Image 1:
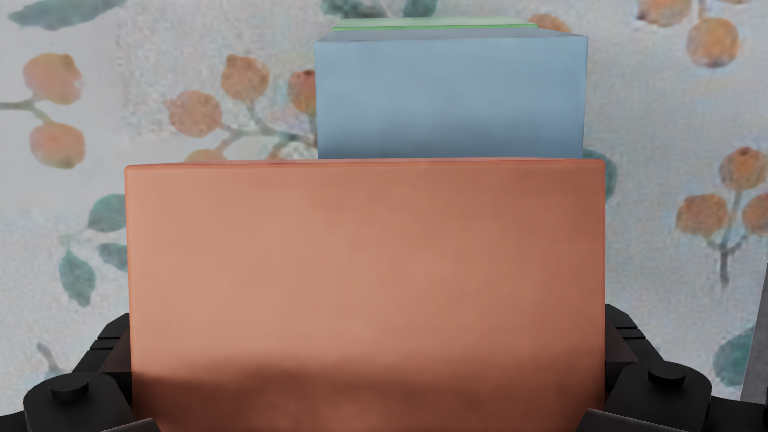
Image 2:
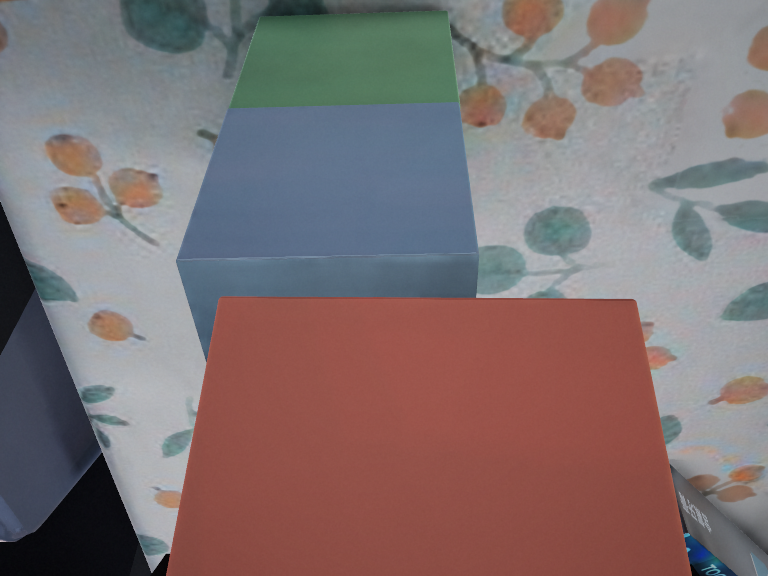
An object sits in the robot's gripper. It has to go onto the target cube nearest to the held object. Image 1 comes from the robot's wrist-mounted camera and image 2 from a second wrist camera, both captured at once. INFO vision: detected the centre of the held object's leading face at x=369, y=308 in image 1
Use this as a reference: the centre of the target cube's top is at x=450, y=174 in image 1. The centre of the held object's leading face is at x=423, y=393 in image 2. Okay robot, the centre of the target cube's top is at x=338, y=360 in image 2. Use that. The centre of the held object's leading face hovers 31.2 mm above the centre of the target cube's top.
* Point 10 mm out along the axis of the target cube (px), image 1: x=453, y=183
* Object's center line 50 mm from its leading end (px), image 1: x=371, y=362
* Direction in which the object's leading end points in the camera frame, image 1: [-0.03, -0.07, 1.00]
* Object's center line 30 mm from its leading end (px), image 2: x=423, y=540
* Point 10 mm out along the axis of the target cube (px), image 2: x=336, y=390
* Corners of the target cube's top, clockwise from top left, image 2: x=172, y=259, x=481, y=253, x=468, y=440, x=228, y=443
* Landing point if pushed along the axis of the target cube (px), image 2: x=419, y=289
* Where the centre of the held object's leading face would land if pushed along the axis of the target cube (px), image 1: x=371, y=264

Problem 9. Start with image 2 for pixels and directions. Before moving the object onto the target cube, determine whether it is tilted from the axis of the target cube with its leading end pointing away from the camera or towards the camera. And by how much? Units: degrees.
Towards, 12°

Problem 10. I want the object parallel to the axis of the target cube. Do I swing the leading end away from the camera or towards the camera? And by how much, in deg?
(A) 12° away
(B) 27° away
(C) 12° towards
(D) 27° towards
A

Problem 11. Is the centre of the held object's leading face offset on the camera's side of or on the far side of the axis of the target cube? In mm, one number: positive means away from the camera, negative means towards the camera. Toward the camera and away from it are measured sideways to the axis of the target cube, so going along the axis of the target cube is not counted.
-26.0

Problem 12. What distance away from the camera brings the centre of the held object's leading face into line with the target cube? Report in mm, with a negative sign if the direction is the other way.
26.0

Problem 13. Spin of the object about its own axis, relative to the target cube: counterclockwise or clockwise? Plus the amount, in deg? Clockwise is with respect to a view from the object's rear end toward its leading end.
0°

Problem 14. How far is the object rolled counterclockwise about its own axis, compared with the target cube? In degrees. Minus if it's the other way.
0

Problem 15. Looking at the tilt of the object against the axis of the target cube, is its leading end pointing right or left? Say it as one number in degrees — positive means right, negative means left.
1

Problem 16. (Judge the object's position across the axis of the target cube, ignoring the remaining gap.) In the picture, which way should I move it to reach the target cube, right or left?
left

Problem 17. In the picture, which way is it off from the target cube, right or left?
right
